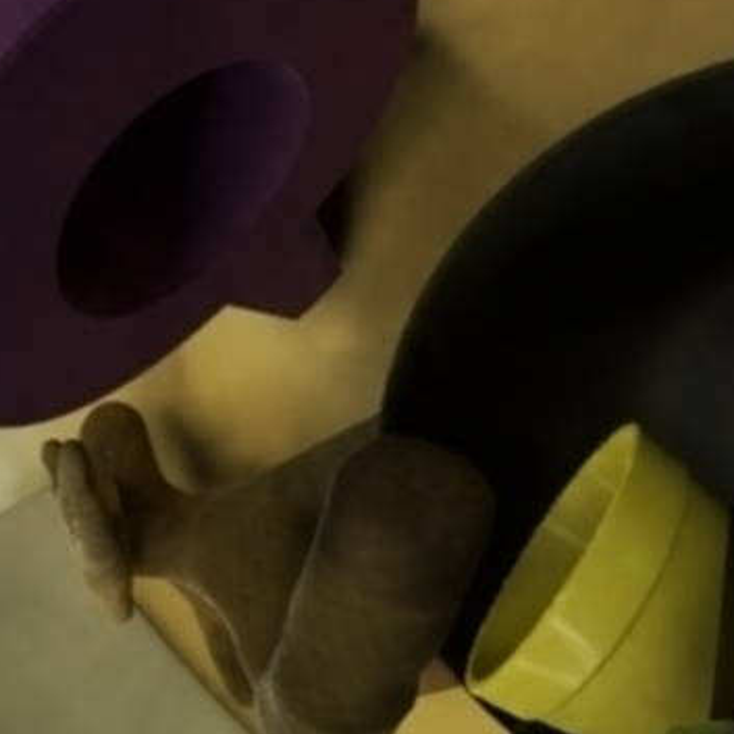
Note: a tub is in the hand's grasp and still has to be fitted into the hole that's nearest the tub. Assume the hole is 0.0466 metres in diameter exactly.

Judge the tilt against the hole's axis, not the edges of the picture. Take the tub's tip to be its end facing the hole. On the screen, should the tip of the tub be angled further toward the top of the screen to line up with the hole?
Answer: Yes
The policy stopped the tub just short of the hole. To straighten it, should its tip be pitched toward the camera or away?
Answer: Its tip should be pitched toward the camera.
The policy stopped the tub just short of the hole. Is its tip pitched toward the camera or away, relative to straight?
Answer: Its tip is pitched away from the camera.
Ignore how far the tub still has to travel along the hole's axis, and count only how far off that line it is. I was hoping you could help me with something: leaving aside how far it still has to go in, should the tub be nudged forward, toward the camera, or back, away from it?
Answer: forward
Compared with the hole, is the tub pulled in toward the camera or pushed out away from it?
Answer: Pushed out
